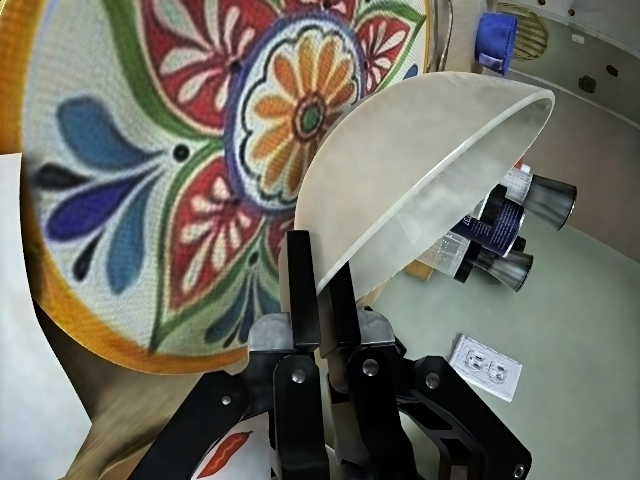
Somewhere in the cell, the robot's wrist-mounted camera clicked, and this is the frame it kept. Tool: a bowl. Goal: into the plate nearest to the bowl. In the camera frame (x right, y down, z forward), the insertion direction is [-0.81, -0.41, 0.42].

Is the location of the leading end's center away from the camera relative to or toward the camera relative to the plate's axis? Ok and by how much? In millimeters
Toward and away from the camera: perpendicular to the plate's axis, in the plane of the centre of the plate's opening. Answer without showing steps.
Away, 14 mm

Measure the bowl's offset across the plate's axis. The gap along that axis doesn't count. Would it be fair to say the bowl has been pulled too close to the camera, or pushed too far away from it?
pushed

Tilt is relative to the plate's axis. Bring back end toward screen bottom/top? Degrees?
Toward screen top, 25°
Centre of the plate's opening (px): [326, 126]
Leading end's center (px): [364, 137]
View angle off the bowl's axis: 64°
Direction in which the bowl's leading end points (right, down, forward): [-0.57, -0.77, 0.30]
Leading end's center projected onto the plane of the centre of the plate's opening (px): [340, 130]
